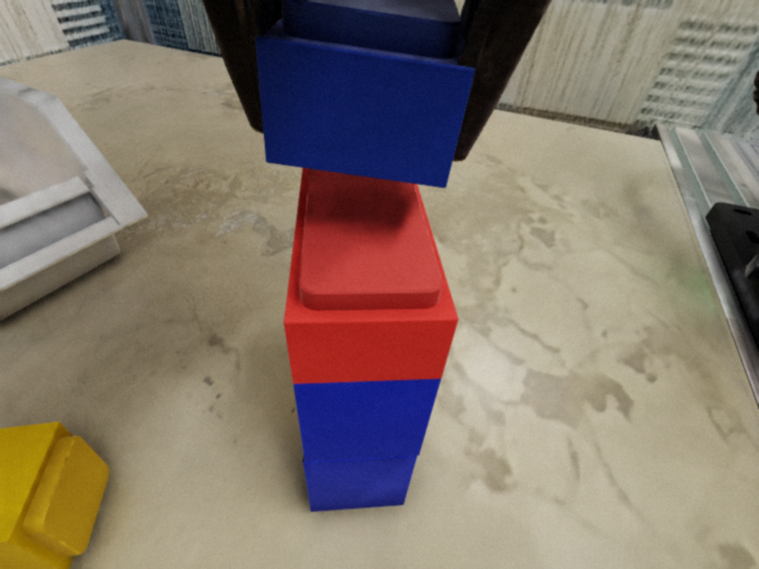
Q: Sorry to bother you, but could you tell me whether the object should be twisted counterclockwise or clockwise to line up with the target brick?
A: Counterclockwise
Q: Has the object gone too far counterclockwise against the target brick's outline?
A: No
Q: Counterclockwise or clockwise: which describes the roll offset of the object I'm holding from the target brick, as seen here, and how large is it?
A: Clockwise, 10°.
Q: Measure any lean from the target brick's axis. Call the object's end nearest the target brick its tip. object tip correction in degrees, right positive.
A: 3
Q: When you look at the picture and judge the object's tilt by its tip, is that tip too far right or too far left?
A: The tip is too far left.
